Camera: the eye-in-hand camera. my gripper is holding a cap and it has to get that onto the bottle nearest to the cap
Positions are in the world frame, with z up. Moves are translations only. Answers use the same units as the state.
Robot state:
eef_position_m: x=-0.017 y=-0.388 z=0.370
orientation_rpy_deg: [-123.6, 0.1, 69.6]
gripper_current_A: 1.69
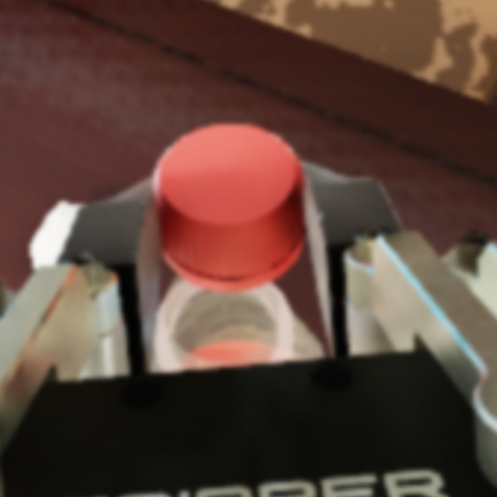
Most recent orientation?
[-123.6, 0.1, 69.6]

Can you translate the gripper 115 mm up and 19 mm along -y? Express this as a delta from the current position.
x=0.000 y=-0.019 z=0.115
